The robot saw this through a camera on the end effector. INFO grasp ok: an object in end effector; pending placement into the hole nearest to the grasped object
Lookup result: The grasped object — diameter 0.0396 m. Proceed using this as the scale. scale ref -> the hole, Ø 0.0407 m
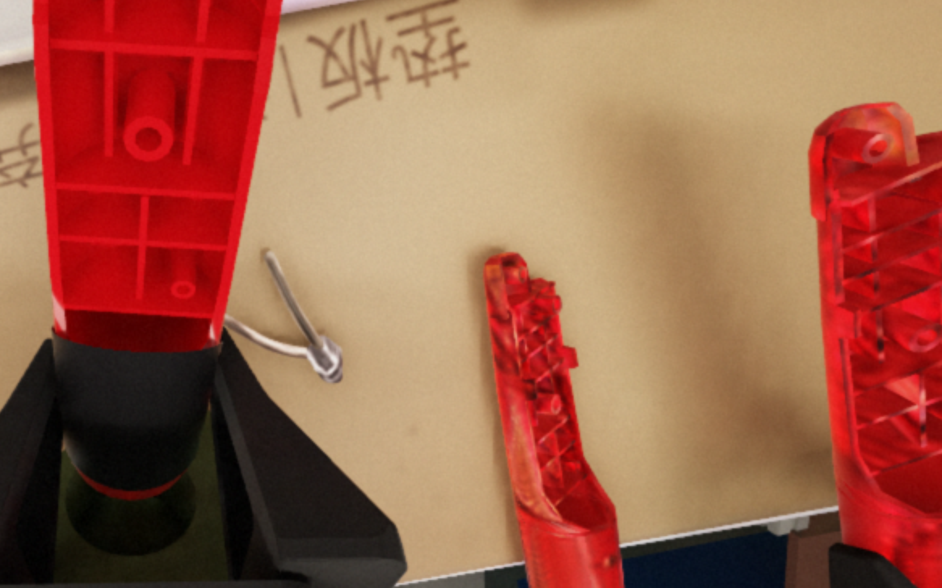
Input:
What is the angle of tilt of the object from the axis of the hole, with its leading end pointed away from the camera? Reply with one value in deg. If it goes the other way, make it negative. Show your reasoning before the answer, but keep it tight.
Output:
Leading end at [130, 447]
50 mm back along its center line: [137, 336]
If it were straight, that would be at [132, 319]
The difference has a component of 16.1 px towards the camera
At about 2.79 px/mm, that's 16.1 / 2.79 = 5.8 mm
Its tail end leans asin(5.8 / 50) = 7° that way, so its leading end points away from the camera
So: 7
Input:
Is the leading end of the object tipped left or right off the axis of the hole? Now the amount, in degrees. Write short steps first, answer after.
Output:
Leading end at [130, 447]
50 mm back along its center line: [137, 336]
If it were straight, that would be at [132, 319]
The difference has a component of 5.1 px right
At about 4.2 px/mm, that's 5.1 / 4.2 = 1.2 mm
Its tail end leans asin(1.2 / 50) = 1° that way, so its leading end points left
So: left, 1°
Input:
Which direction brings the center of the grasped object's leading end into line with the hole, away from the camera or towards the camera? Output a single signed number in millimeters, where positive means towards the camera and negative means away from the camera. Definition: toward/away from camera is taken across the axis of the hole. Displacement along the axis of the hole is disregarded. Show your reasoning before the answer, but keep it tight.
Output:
Leading end at [130, 447], hole at [130, 496]
Gap along the axis ≈ 16.6 mm
Pushed straight in, it lands at [130, 479]
Its miss has a component of 17.1 px away from the camera
Scale that way ≈ 2.67 px/mm
Offset = 17.1 / 2.67 = 6.4 mm
So: 6.4
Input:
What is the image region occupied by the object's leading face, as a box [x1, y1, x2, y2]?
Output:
[72, 399, 188, 499]
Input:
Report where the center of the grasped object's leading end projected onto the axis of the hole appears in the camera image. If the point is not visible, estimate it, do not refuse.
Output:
[131, 464]
